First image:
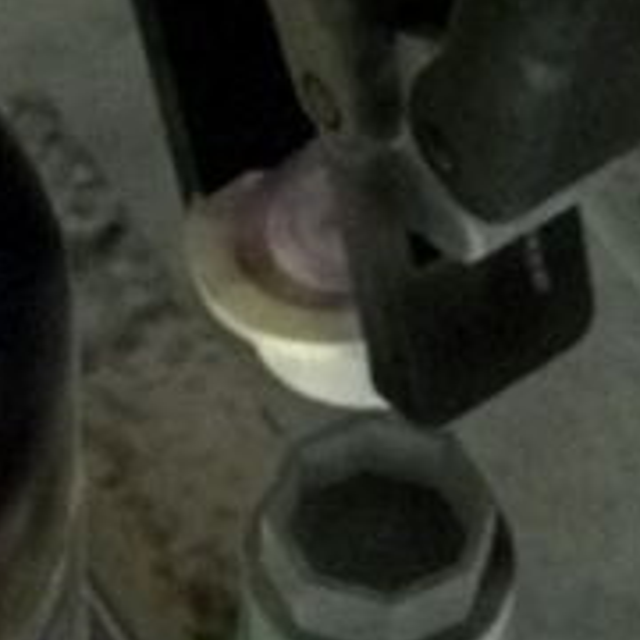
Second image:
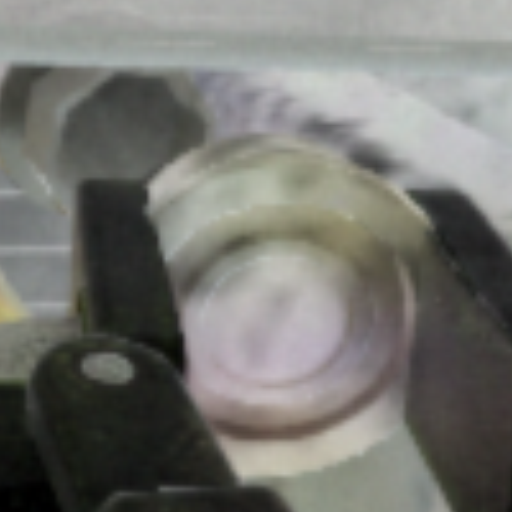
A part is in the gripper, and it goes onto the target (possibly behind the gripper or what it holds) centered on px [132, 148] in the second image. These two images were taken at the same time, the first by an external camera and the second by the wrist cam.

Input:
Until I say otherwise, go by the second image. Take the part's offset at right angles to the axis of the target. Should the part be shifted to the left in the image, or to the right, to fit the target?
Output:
It should be shifted to the right.

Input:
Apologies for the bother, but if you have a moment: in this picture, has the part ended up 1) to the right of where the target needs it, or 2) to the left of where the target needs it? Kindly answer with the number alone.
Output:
2

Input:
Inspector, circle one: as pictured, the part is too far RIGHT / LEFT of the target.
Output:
Left

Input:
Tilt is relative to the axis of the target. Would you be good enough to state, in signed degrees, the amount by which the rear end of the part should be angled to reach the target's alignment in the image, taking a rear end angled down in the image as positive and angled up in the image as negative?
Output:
-8°

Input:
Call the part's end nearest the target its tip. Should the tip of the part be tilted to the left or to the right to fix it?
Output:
The tip should be tilted to the left.

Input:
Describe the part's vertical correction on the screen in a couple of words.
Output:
Move it down
